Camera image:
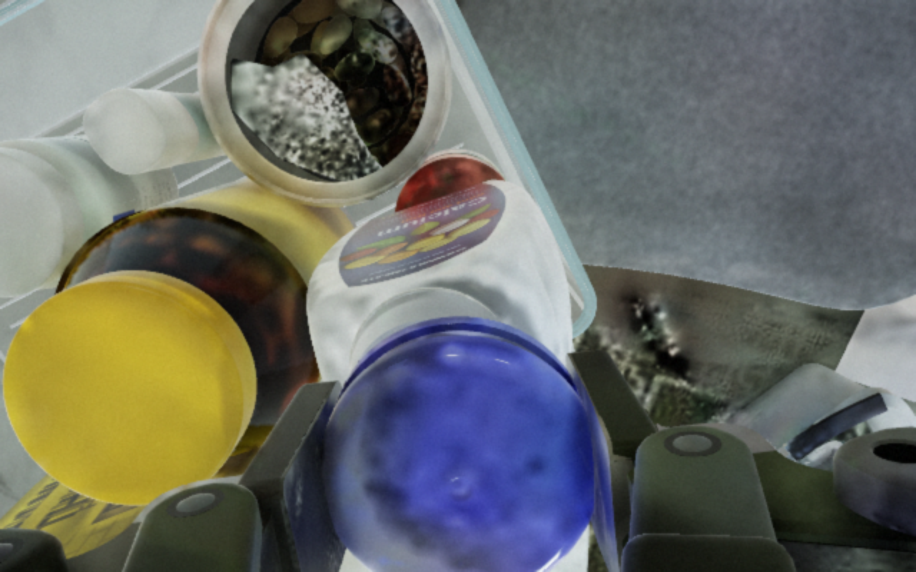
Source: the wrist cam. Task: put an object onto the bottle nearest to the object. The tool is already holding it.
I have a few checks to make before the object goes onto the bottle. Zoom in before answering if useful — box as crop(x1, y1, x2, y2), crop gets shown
crop(250, 112, 710, 572)
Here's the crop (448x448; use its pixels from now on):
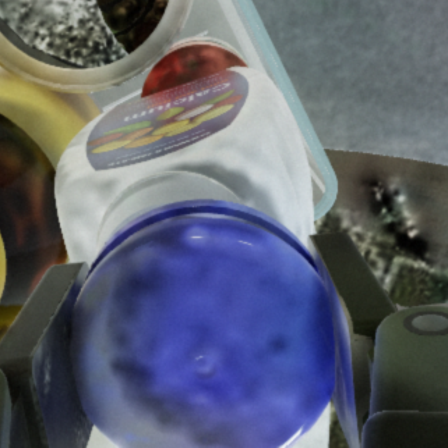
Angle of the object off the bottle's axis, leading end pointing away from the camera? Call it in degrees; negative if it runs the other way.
-1
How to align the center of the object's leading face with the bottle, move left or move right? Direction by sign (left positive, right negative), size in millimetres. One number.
5
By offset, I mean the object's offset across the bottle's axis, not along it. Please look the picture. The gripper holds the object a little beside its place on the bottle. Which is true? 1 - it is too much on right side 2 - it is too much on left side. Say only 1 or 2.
1
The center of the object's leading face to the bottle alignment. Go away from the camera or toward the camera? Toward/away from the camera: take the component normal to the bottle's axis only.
away
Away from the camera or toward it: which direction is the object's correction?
Away from the camera.
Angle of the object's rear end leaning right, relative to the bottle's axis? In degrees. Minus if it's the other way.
0
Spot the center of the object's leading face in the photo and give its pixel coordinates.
(204, 317)
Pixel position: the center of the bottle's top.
(176, 279)
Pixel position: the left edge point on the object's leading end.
(79, 312)
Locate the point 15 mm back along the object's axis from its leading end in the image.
(204, 364)
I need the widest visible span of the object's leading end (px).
248 px
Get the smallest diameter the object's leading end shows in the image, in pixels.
227 px
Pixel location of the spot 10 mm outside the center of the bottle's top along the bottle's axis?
(174, 300)
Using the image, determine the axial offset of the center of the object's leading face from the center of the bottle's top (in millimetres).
21 mm
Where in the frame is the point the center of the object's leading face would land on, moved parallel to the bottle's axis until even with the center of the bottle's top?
(203, 270)
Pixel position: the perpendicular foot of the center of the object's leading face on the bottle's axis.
(172, 328)
